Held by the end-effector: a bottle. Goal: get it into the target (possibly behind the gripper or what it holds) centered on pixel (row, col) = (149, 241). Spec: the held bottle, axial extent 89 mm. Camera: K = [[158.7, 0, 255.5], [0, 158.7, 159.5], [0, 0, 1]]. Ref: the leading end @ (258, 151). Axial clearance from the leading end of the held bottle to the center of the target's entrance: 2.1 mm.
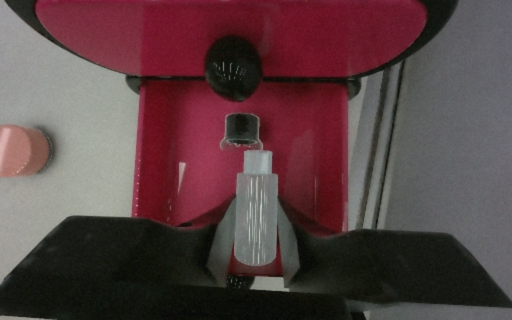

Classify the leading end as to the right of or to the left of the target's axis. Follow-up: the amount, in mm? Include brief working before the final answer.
Leading end at (258, 151), target at (241, 149)
Gap along the axis ≈ 2.1 mm
Pushed straight in, it lands at (258, 149)
Its miss has a component of 16.6 px to the right
Scale that way ≈ 1.12 px/mm
Offset = 16.6 / 1.12 = 14.8 mm
Answer: 14.8 mm right
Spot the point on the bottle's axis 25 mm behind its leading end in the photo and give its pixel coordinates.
(257, 179)
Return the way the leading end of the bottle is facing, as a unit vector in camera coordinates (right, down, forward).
[0.03, -1.00, 0.05]
